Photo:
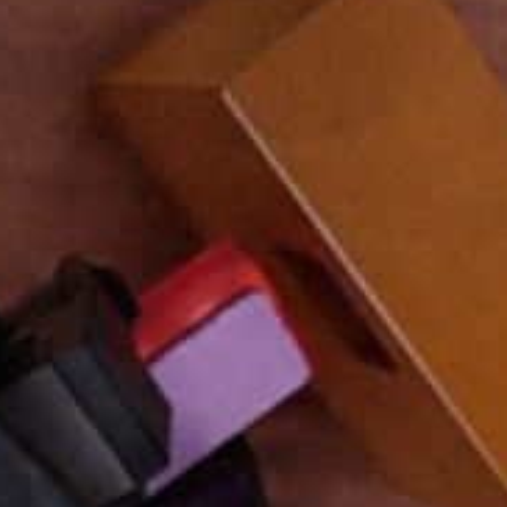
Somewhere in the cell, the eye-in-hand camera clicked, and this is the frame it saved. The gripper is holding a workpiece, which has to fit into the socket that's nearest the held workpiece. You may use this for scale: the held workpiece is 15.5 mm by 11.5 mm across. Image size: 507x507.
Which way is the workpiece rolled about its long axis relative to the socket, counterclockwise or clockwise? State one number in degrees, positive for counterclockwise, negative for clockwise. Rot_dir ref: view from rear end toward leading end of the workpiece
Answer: -14

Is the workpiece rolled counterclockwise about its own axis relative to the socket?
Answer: no

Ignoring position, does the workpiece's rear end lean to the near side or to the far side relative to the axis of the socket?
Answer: far side

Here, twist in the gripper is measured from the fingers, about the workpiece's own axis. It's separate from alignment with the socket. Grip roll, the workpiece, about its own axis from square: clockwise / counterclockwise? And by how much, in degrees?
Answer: clockwise, 14°

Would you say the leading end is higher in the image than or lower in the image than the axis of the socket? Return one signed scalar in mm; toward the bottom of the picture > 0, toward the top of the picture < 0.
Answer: -4.6

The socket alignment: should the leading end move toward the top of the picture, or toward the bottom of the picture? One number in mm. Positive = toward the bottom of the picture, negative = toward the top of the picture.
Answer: 4.6

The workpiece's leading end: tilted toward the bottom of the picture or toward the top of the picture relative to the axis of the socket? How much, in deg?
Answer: down, 5°

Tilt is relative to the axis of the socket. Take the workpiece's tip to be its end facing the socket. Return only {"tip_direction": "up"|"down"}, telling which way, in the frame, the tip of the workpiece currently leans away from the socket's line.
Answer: {"tip_direction": "down"}

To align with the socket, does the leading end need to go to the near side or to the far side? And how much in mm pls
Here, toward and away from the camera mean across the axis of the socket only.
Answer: near side, 5.2 mm

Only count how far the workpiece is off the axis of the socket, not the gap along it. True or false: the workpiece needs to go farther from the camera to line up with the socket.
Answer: False
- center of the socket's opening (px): (336, 309)
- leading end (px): (276, 306)
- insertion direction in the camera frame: [0.75, -0.65, 0.16]
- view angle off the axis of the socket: 77°
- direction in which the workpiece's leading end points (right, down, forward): [0.81, -0.58, 0.08]
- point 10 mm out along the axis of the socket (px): (267, 370)
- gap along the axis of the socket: 3.6 mm
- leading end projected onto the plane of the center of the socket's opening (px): (300, 284)
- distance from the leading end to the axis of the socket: 6.9 mm
